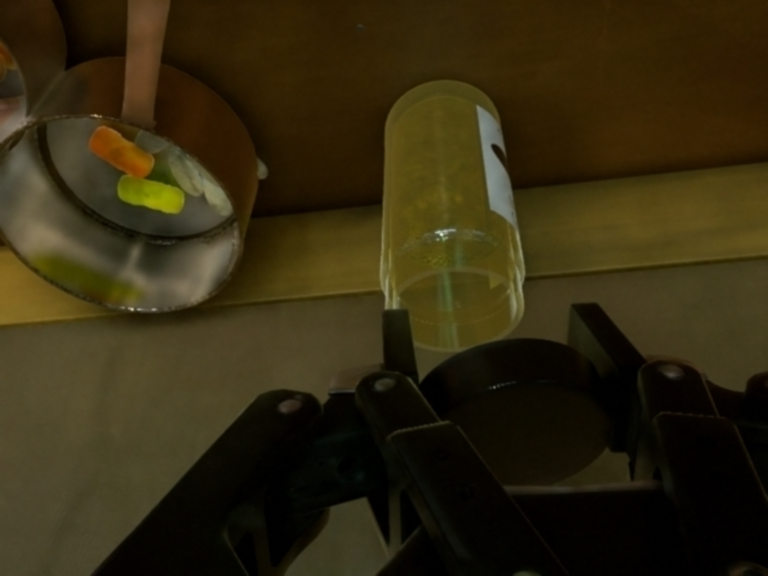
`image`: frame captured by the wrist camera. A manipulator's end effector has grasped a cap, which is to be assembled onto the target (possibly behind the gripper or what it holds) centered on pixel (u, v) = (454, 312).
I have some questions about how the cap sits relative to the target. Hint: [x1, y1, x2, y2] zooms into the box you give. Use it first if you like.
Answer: [360, 90, 700, 430]
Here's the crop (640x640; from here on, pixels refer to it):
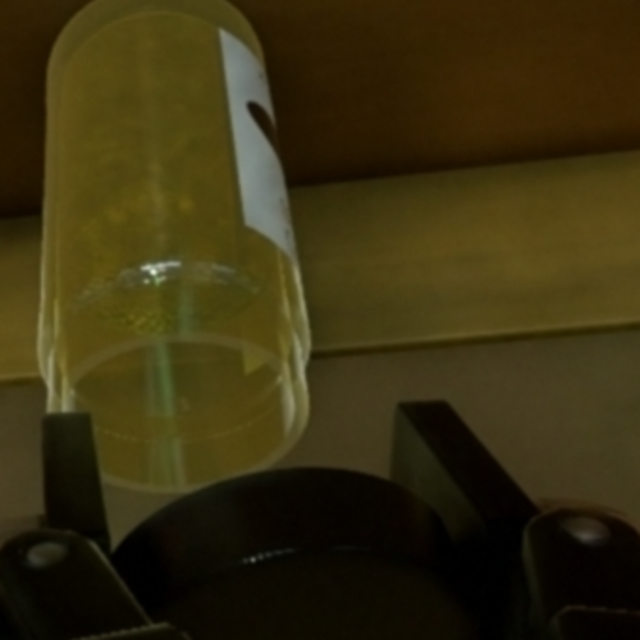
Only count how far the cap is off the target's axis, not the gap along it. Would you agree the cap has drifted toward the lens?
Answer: Yes
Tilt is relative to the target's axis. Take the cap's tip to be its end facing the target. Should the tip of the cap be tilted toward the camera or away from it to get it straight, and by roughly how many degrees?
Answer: Toward the camera, 6°
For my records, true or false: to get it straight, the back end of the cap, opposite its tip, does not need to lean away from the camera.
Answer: False
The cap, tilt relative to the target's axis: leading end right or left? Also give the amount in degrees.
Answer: 6 degrees left
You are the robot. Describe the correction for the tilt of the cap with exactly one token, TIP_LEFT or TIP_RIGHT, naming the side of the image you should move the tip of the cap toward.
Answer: TIP_RIGHT
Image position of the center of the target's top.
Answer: (177, 419)
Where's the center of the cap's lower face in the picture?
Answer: (271, 585)
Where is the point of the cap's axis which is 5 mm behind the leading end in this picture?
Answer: (280, 619)
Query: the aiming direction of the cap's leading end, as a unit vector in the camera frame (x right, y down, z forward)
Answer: [-0.06, -0.68, 0.73]
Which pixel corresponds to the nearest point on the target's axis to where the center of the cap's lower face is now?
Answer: (190, 620)
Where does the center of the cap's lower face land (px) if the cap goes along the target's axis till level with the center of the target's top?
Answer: (247, 380)
